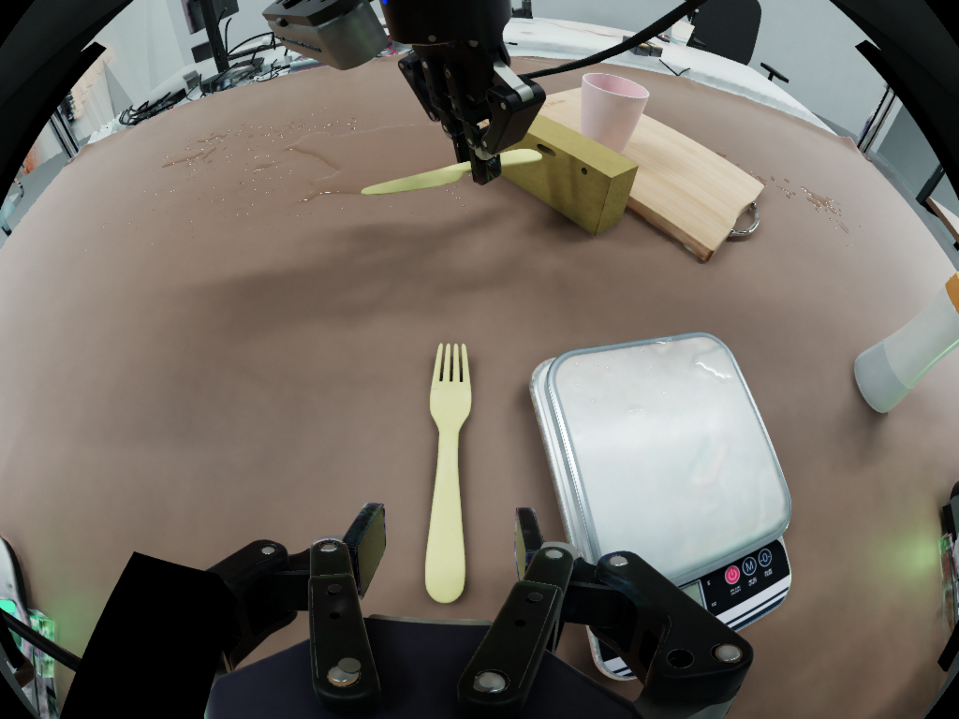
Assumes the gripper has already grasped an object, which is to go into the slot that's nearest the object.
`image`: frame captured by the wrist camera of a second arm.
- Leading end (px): (538, 153)
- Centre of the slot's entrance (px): (546, 150)
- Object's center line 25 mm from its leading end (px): (519, 156)
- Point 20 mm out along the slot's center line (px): (531, 155)
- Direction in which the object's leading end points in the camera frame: [0.75, -0.45, 0.48]
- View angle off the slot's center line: 46.1°
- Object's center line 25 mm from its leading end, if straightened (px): (518, 160)
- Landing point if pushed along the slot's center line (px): (544, 151)
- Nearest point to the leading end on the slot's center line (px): (539, 152)
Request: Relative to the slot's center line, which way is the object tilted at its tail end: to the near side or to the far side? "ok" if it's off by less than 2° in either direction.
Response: Near side
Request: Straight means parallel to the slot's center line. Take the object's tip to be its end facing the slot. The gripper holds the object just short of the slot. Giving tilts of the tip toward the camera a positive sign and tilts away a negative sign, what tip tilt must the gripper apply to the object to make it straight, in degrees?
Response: +5.7°
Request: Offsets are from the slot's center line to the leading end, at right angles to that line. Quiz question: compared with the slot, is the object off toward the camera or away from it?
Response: Away from it
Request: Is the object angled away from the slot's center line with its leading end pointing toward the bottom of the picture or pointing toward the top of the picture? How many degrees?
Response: Down, 7.5°
